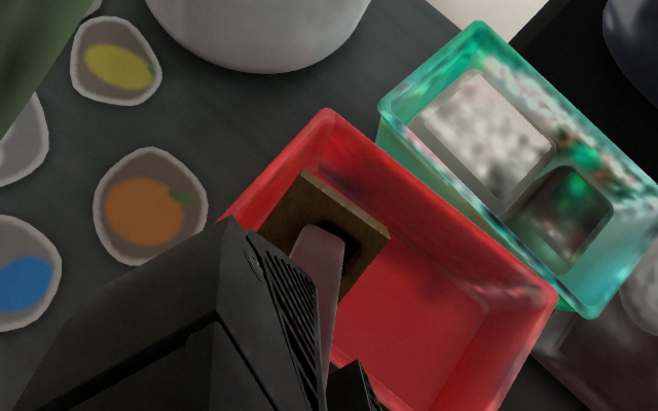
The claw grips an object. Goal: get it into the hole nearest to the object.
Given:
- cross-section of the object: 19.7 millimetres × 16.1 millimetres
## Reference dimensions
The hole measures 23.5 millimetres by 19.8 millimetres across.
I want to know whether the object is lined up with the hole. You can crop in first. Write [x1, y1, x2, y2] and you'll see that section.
[260, 170, 400, 310]
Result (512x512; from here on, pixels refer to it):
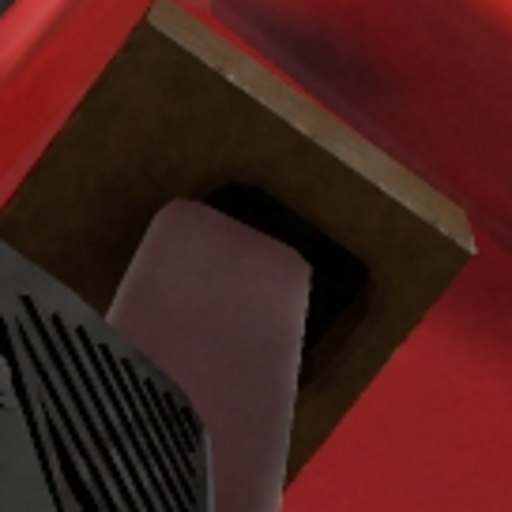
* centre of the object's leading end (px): (216, 284)
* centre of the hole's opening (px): (260, 289)
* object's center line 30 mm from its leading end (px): (189, 372)
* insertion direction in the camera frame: [0.03, -0.22, 0.97]
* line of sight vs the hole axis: 18°
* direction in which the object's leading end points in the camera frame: [0.07, -0.22, 0.97]
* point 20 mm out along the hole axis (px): (256, 347)
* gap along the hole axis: 0.5 mm
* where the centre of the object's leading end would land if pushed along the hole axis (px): (216, 282)
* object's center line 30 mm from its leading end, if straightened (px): (201, 374)
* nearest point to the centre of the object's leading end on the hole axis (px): (260, 291)

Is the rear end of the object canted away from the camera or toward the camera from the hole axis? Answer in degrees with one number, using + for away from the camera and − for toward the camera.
0

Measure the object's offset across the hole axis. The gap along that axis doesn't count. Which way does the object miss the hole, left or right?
left

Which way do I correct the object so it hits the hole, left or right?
right

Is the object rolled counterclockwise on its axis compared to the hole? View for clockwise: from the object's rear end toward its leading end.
yes

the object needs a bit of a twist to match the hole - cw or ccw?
cw

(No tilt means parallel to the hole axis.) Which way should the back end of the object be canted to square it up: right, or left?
It should be canted right.

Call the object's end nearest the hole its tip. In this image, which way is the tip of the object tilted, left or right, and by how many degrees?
Right, 2 degrees
